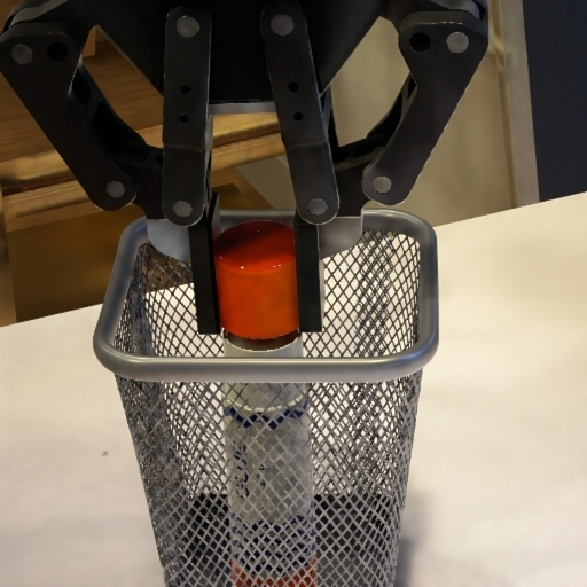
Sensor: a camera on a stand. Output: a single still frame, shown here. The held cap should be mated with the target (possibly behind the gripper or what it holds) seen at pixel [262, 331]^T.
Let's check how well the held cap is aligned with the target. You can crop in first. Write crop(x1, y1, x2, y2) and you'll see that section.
crop(180, 220, 390, 430)
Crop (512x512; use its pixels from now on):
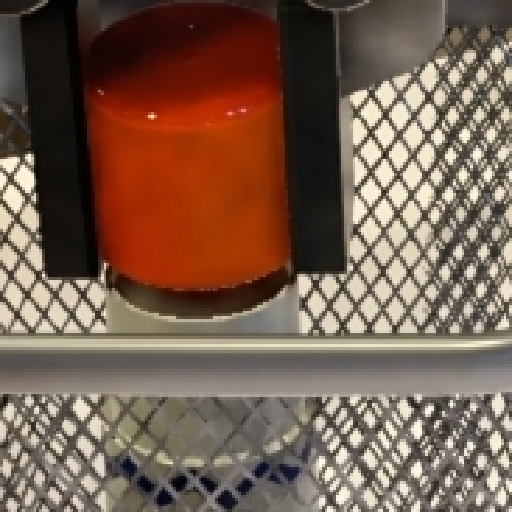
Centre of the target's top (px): (201, 271)
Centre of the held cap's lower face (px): (202, 225)
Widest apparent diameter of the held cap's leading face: 223 px
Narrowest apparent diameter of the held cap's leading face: 129 px
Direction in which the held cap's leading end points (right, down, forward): [0.06, 0.82, 0.58]
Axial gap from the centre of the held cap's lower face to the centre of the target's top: 4.0 mm
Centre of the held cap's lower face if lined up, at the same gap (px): (199, 242)
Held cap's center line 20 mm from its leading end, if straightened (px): (194, 78)
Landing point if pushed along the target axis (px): (204, 254)

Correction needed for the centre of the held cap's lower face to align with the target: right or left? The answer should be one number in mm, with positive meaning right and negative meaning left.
-0.5

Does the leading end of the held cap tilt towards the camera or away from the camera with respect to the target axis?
Away

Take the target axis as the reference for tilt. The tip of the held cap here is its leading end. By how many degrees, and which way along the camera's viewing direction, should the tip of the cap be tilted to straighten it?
6° toward the camera

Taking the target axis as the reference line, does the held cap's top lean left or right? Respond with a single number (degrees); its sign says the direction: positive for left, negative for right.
1

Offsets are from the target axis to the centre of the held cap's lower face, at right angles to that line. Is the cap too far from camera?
Yes
